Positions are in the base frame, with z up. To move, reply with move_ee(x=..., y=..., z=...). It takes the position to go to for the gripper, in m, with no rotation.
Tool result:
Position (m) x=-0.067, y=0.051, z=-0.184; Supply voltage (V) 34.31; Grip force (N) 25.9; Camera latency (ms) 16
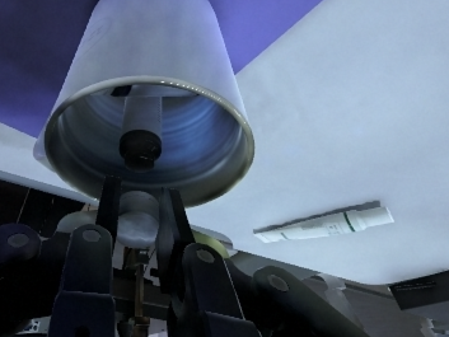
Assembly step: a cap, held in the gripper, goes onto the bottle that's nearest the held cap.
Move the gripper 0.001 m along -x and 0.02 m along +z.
move_ee(x=-0.068, y=0.051, z=-0.164)
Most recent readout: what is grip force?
25.9 N
